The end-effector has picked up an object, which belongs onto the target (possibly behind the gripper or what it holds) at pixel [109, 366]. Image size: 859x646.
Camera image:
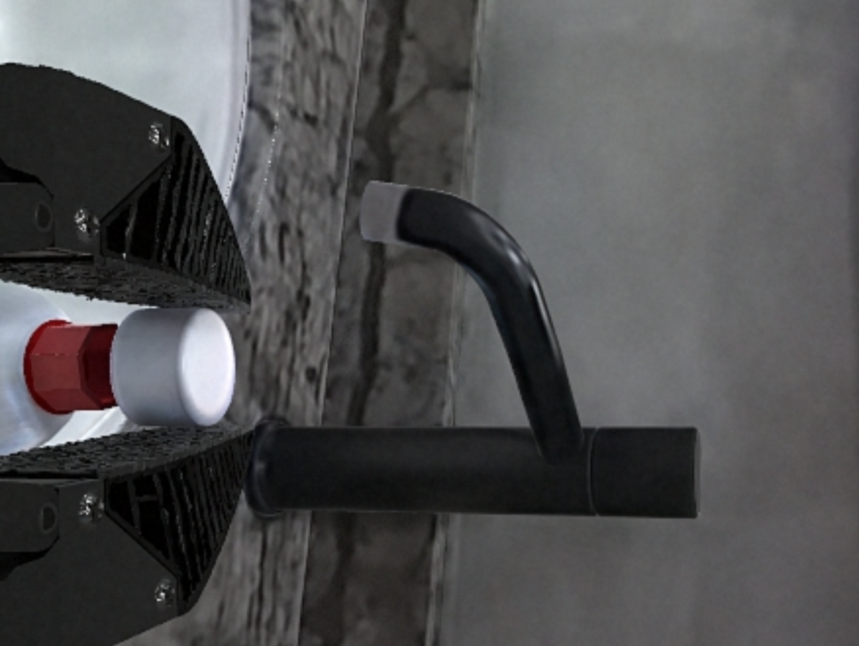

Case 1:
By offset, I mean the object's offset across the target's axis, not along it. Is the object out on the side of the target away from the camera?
No
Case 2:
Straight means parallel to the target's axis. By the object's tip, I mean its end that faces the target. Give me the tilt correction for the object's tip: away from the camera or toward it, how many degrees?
Away from the camera, 9°
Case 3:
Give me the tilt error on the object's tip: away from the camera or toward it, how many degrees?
Toward the camera, 9°
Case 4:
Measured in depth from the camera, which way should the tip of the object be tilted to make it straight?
Away from the camera
